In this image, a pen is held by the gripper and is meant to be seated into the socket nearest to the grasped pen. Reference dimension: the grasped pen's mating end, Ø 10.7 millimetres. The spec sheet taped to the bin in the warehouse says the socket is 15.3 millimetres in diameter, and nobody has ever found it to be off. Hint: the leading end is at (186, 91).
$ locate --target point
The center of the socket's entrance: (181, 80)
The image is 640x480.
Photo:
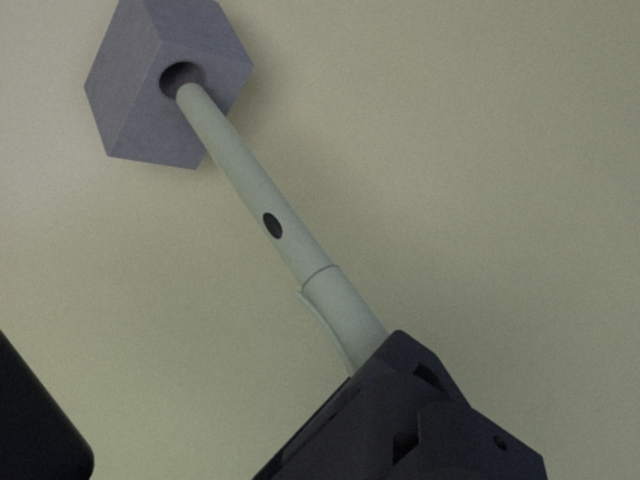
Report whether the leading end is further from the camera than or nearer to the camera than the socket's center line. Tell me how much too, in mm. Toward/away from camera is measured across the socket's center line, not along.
Further, 2.7 mm
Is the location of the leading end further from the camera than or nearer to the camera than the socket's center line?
Further
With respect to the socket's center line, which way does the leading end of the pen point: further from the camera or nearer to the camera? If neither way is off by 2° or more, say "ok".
Nearer
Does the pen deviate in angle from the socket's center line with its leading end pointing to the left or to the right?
Left
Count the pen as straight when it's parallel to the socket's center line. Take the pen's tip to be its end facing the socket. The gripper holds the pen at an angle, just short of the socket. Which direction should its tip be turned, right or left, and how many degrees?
Right, 8 degrees
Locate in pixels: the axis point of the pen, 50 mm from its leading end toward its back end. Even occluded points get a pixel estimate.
(260, 195)
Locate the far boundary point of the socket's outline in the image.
(189, 96)
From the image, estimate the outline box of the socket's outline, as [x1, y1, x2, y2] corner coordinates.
[158, 61, 203, 99]
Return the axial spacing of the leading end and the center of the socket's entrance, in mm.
2.9 mm
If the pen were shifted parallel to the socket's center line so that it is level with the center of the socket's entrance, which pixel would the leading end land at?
(184, 86)
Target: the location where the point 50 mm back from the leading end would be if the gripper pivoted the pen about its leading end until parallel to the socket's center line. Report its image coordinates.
(234, 193)
